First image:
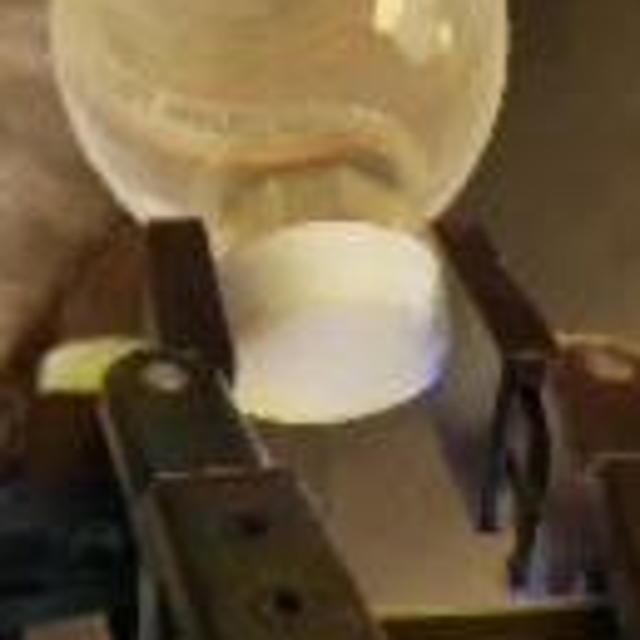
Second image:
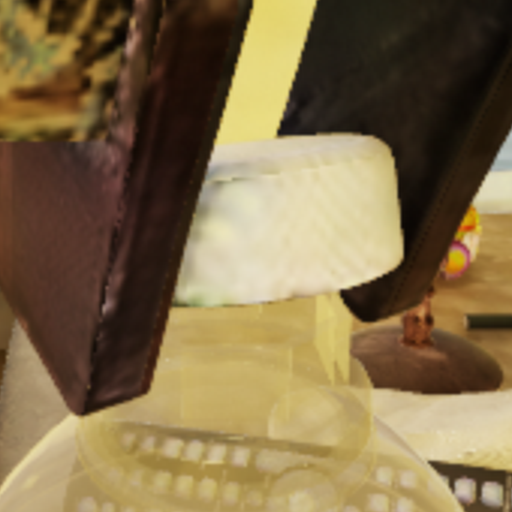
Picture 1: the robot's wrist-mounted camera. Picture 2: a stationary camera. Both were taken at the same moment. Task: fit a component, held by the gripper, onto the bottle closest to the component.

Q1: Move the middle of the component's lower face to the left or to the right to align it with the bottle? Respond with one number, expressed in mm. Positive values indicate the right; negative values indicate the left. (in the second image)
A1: -1.6
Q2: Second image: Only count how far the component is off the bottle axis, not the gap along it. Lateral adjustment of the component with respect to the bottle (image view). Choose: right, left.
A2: Left
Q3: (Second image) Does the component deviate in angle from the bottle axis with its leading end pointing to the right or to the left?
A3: Right
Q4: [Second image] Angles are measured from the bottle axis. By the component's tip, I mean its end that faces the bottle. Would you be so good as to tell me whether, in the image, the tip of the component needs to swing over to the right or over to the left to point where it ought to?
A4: It needs to swing 6° over to the left.
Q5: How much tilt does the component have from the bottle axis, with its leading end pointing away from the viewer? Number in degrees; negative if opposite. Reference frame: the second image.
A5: -8
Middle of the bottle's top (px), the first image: x=322, y=275
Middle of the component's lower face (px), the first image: x=320, y=289
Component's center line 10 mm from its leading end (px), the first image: x=328, y=364
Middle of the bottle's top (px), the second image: x=226, y=299
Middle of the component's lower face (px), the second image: x=243, y=266
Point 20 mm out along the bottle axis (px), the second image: x=227, y=92
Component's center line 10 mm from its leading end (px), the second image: x=232, y=161
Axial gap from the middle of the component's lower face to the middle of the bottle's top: 3.6 mm
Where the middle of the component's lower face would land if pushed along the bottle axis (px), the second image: x=242, y=301
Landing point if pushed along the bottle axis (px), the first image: x=316, y=267
